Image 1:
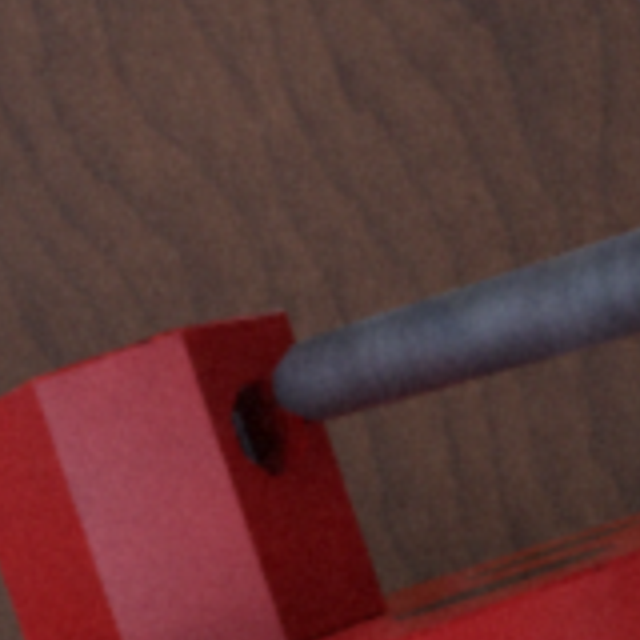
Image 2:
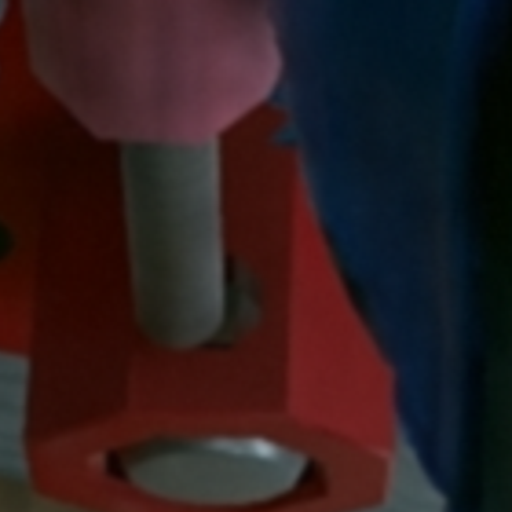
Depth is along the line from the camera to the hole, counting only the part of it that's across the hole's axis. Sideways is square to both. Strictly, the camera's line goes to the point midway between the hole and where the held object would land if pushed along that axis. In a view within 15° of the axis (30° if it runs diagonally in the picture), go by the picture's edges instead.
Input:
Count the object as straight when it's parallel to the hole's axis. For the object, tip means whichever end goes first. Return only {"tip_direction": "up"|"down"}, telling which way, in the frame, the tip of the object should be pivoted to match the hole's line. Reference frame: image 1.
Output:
{"tip_direction": "down"}
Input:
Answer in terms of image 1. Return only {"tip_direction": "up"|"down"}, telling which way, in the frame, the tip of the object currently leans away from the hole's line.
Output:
{"tip_direction": "up"}
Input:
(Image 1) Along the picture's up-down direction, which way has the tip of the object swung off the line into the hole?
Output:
Upward
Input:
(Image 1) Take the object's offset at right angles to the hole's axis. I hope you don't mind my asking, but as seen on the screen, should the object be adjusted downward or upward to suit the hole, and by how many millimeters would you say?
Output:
Downward, 2 mm
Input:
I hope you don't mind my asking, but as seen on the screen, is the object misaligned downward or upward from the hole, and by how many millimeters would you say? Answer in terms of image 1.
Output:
Upward, 2 mm
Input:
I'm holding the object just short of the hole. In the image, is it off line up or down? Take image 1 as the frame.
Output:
up
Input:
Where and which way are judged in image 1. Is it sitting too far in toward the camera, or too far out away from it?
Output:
Too far out away from it
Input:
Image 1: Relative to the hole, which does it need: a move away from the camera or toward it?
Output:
toward
